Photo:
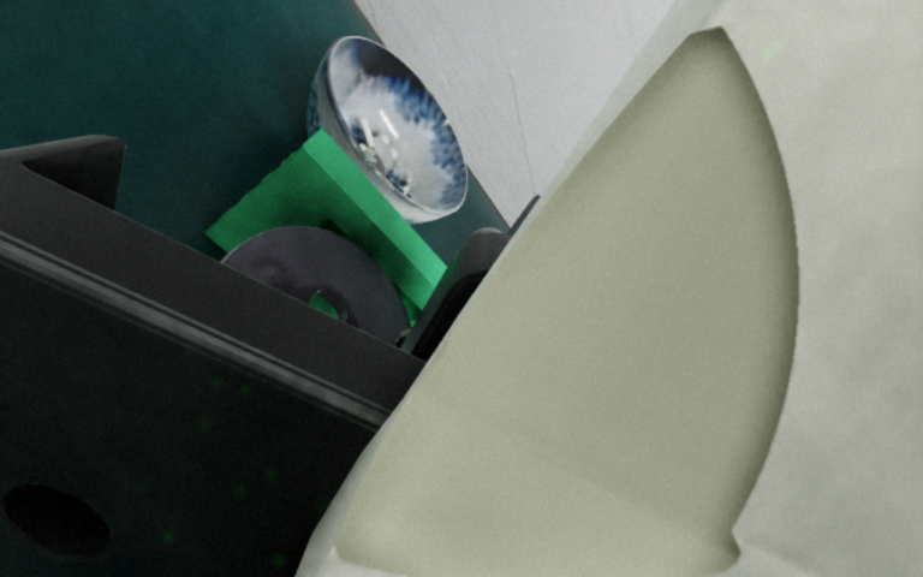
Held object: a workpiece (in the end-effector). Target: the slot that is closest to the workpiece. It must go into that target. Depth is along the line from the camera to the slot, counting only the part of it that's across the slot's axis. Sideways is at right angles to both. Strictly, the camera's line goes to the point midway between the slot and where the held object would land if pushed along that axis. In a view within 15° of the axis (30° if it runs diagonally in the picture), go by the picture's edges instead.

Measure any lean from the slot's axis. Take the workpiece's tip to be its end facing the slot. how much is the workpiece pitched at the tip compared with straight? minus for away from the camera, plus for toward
+4°
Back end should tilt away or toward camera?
toward
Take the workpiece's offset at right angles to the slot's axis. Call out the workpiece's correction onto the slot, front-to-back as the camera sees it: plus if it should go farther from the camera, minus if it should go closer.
+8.3 mm
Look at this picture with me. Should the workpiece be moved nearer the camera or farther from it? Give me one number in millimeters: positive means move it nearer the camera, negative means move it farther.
-8.3 mm
